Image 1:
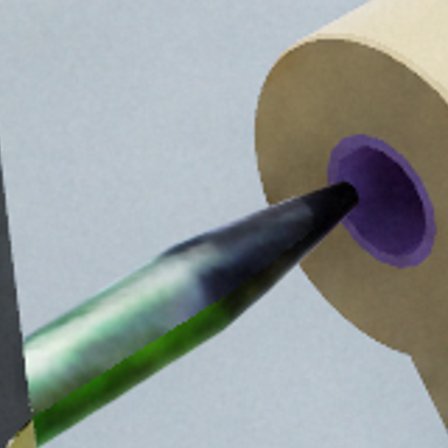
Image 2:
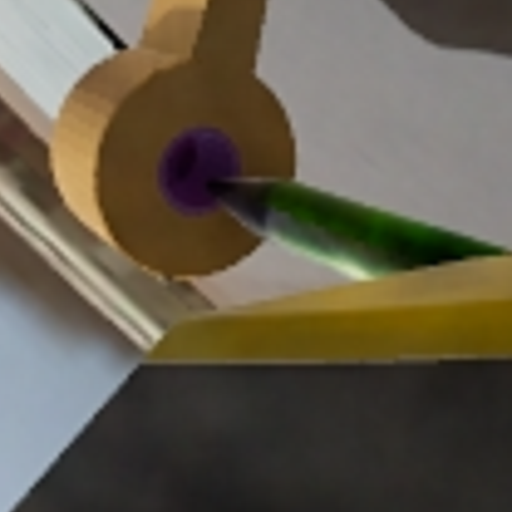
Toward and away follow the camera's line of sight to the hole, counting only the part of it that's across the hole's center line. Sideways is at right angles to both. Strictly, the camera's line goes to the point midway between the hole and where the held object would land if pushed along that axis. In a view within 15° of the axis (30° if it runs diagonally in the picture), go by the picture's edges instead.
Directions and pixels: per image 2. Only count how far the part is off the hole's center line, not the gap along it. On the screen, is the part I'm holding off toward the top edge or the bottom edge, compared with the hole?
bottom

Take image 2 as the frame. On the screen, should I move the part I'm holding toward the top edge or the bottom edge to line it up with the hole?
top

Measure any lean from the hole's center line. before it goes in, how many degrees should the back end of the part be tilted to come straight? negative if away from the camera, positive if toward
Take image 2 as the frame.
+4°

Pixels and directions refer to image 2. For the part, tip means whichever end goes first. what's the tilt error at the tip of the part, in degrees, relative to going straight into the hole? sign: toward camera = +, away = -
+4°

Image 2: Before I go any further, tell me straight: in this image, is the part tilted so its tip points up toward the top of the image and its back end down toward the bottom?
No

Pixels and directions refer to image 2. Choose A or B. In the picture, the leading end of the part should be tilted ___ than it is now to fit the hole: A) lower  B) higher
B

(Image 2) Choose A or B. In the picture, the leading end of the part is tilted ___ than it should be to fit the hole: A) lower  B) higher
A

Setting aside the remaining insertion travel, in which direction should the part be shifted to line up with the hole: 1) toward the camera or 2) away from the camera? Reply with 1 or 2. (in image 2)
1
